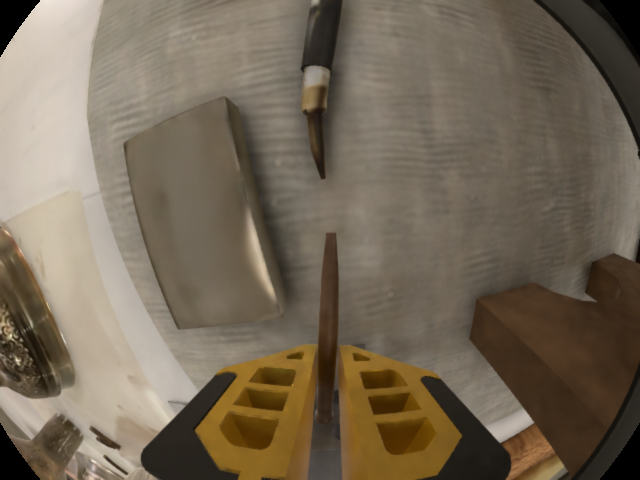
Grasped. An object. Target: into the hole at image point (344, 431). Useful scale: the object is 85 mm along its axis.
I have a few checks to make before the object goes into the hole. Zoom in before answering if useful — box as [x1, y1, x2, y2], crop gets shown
[290, 370, 390, 470]
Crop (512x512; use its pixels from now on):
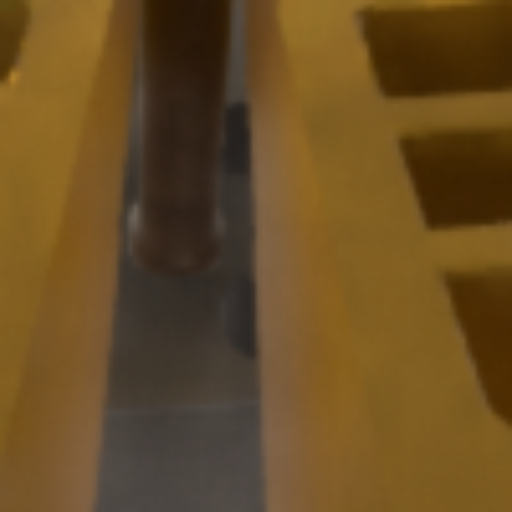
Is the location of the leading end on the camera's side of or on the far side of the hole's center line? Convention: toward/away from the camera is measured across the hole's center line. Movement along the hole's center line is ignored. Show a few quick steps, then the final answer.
Leading end at (175, 246), hole at (279, 313)
Gap along the axis ≈ 5.8 mm
Pushed straight in, it lands at (178, 280)
Its miss has a component of 36.2 px away from the camera
Scale that way ≈ 8.6 px/mm
Offset = 36.2 / 8.6 = 4.2 mm
Final answer: far side
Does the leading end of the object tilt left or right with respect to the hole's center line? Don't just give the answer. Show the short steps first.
Leading end at (175, 246)
30 mm back along its center line: (185, 25)
If it were straight, that would be at (160, 23)
The difference has a component of 25.6 px right
At about 13.55 px/mm, that's 25.6 / 13.55 = 1.9 mm
Its tail end leans asin(1.9 / 30) = 4° that way, so its leading end points left
Final answer: left
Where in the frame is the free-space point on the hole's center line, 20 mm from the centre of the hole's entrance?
(282, 187)
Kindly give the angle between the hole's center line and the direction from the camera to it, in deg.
32°
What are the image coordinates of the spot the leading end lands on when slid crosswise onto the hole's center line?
(280, 280)
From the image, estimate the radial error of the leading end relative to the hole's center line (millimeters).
9.9 mm
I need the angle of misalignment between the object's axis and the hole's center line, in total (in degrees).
4°
